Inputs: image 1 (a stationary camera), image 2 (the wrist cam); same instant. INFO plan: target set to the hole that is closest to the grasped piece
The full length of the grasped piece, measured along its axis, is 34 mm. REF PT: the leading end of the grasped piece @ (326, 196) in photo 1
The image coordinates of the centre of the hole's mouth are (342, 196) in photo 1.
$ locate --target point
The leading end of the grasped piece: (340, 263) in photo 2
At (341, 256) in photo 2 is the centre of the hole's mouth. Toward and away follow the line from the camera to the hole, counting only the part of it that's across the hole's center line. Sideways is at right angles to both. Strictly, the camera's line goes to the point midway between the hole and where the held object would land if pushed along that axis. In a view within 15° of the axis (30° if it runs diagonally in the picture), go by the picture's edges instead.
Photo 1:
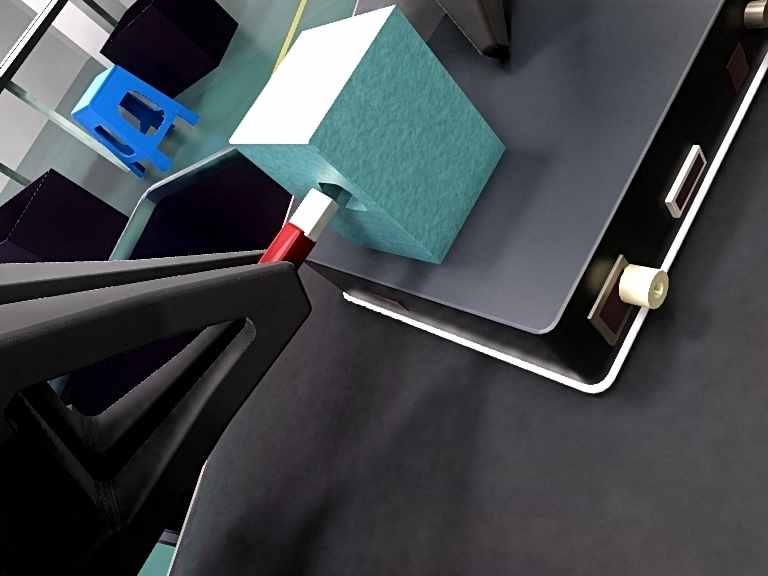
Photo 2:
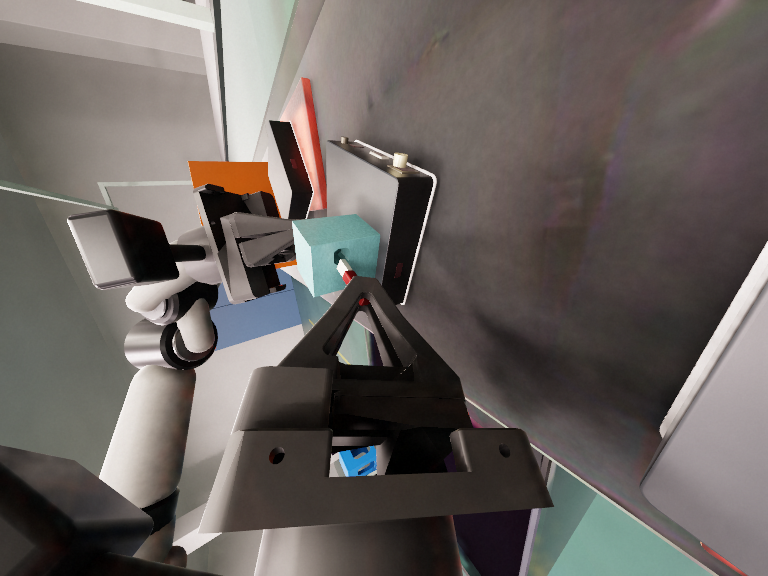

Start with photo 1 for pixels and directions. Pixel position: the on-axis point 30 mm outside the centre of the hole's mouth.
(274, 307)
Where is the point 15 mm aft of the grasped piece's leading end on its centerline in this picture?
(290, 248)
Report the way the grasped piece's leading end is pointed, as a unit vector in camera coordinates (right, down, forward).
[0.56, -0.83, 0.02]
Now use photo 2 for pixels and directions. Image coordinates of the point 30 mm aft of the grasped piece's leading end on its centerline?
(363, 297)
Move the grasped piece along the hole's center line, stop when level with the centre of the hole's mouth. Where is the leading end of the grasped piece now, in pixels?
(339, 262)
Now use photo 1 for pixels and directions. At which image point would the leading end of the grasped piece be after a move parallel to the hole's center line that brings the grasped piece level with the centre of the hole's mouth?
(328, 192)
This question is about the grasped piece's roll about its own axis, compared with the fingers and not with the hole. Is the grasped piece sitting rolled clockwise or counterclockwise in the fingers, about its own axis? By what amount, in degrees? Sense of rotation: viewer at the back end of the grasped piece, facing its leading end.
clockwise, 14°
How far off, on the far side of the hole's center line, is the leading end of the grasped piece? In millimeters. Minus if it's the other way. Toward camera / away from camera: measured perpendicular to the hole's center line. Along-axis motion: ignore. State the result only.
+3.1
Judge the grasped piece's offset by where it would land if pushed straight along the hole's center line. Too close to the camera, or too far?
Too far.
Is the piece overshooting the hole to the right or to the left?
left
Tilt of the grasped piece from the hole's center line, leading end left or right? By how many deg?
right, 3°
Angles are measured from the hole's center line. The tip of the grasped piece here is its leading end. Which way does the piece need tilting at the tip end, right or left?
Left
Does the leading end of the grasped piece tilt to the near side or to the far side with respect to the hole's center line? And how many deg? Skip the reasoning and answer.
near side, 10°
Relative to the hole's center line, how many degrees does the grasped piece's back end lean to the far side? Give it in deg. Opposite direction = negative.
+10
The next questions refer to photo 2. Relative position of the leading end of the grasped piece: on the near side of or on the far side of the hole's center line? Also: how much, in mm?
far side, 2.9 mm
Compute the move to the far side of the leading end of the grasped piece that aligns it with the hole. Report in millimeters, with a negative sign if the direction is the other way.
-2.9
